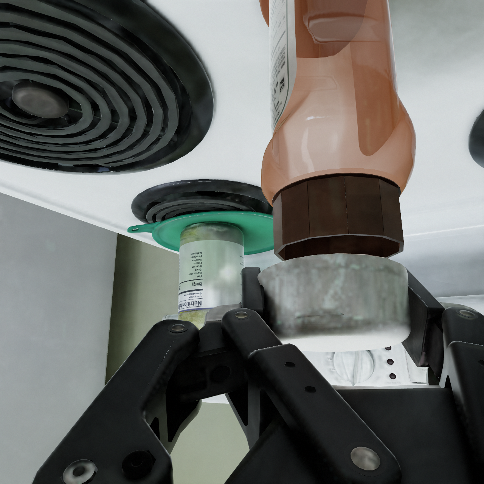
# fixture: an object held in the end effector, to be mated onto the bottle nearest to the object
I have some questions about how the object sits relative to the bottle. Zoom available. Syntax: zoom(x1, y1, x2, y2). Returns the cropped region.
zoom(220, 170, 470, 420)
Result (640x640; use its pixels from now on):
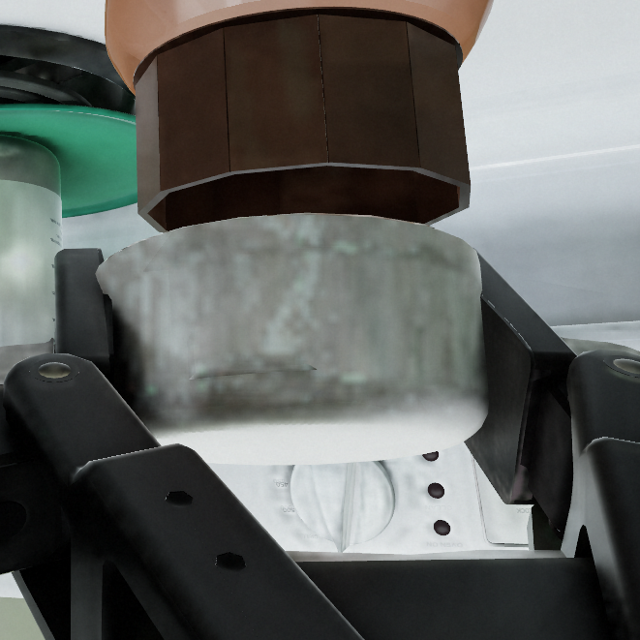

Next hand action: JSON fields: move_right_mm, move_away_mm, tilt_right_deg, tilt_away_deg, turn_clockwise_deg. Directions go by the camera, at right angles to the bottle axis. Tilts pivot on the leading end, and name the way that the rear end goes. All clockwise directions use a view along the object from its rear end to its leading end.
{"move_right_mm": 3.6, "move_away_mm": -0.1, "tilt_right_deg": -1, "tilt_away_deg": 6, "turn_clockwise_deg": 0}
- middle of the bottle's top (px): [301, 211]
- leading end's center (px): [279, 276]
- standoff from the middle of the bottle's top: 9.5 mm
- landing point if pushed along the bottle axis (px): [276, 212]
